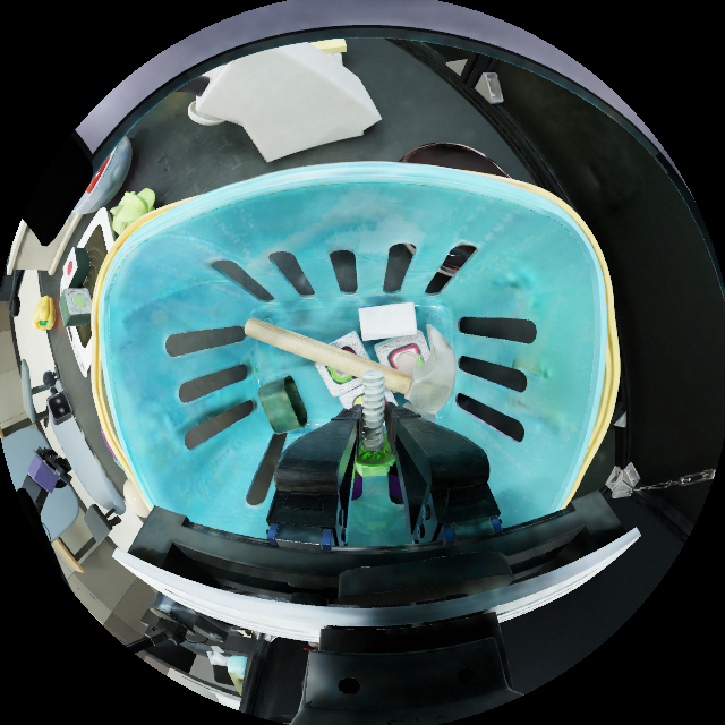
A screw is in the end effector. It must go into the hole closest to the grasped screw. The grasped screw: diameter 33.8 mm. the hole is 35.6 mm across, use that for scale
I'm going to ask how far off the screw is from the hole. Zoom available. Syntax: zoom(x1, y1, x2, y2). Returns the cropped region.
zoom(220, 260, 560, 600)
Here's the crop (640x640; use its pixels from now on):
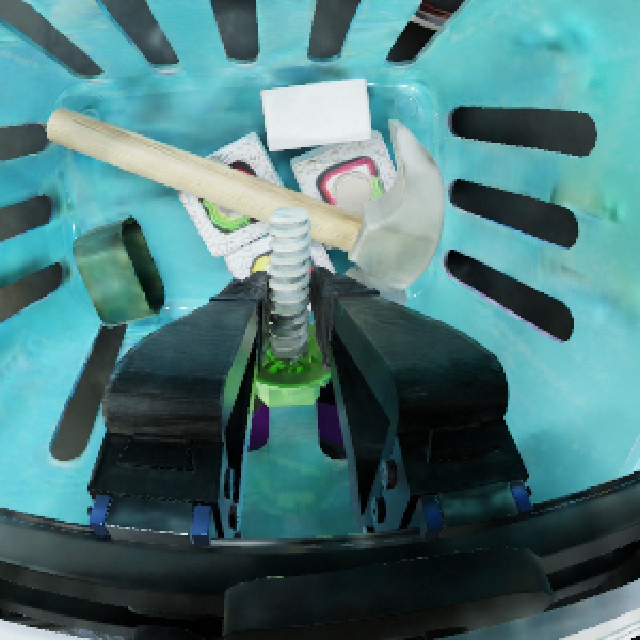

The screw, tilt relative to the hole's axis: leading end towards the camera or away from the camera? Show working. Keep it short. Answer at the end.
Leading end at [288, 381]
50 mm back along its center line: [289, 242]
If it were straight, that would be at [288, 233]
The difference has a component of 7.3 px towards the camera
At about 0.98 px/mm, that's 7.3 / 0.98 = 7.4 mm
Its rear end leans asin(7.4 / 50) = 9° that way, so its leading end points away from the camera
Final answer: away

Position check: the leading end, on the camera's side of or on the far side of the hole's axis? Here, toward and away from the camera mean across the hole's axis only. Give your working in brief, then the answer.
Leading end at [288, 381], hole at [303, 465]
Gap along the axis ≈ 54.4 mm
Pushed straight in, it lands at [286, 496]
Its miss has a component of 30.4 px towards the camera
Scale that way ≈ 1.69 px/mm
Offset = 30.4 / 1.69 = 18.0 mm
Final answer: camera's side

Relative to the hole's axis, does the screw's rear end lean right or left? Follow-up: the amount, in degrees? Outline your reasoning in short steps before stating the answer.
Leading end at [288, 381]
50 mm back along its center line: [289, 242]
If it were straight, that would be at [288, 233]
The difference has a component of 1.9 px right
At about 3.58 px/mm, that's 1.9 / 3.58 = 0.5 mm
Its rear end leans asin(0.5 / 50) = 1° that way, so its leading end points left
Final answer: right, 1°
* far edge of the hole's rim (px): [303, 439]
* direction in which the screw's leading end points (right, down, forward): [0.01, 0.95, 0.32]
